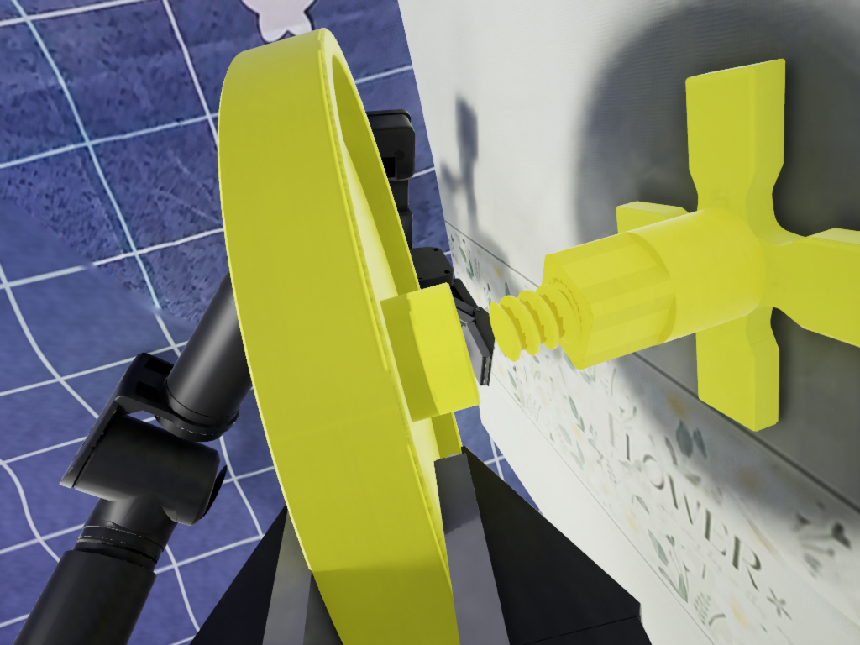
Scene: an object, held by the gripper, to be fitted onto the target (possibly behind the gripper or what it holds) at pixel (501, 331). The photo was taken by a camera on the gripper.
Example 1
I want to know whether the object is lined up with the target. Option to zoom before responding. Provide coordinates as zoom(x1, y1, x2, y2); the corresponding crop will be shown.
zoom(310, 200, 560, 450)
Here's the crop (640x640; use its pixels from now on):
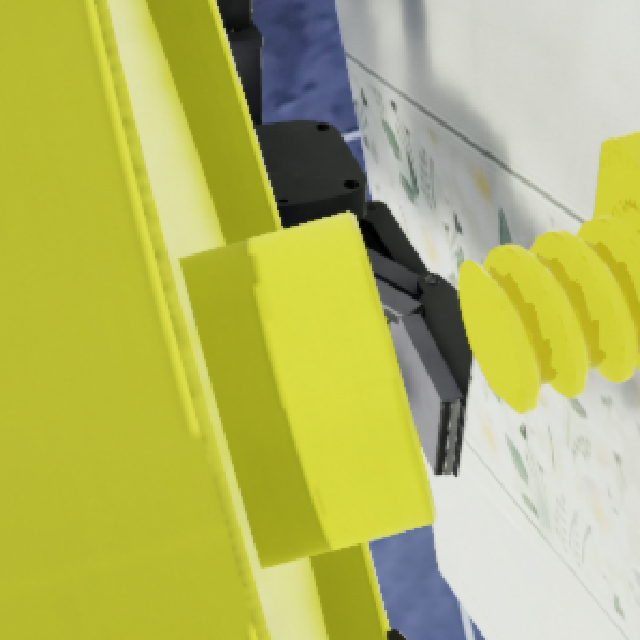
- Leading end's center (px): (395, 365)
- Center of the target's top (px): (489, 337)
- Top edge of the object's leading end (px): (353, 211)
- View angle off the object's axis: 89.0°
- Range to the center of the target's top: 17.8 cm
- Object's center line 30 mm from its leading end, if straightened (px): (170, 435)
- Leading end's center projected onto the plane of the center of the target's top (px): (489, 335)
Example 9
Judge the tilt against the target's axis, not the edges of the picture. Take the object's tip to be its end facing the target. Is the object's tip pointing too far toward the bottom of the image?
Yes
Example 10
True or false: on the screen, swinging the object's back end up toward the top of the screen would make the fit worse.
True
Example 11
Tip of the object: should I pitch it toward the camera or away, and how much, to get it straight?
Away, 11.7°
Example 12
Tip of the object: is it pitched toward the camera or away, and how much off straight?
Toward, 11.7°
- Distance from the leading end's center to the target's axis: 0 mm
